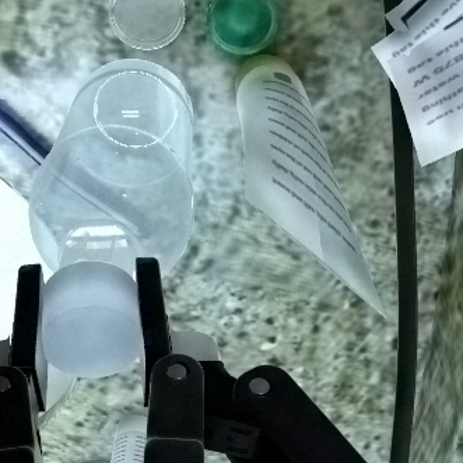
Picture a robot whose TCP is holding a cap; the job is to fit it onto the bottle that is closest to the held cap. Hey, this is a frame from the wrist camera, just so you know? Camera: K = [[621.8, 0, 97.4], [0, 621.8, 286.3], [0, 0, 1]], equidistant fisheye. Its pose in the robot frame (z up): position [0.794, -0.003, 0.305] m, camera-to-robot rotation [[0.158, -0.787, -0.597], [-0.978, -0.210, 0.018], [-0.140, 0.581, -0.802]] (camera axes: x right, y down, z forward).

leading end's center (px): (90, 300)
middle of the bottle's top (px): (92, 291)
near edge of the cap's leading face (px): (100, 261)
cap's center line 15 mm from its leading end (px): (91, 336)
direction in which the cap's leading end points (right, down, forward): [-0.03, -0.64, 0.77]
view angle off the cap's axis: 41°
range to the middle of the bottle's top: 18.4 cm
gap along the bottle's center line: 4.3 mm
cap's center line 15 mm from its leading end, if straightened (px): (82, 333)
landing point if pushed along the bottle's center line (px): (92, 291)
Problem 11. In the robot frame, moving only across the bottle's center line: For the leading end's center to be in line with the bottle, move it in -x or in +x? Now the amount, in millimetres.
0.0 mm
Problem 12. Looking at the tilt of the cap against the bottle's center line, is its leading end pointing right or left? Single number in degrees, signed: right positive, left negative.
-10
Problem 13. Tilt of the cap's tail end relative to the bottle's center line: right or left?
right
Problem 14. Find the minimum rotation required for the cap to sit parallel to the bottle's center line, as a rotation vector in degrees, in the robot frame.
[-10, 2, 0]
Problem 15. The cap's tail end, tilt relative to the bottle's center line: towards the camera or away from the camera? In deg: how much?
away, 2°
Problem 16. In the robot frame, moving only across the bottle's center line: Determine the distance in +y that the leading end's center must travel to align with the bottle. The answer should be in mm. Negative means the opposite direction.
0.0
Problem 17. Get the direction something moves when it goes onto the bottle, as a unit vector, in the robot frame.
[0.00, 0.00, -1.00]
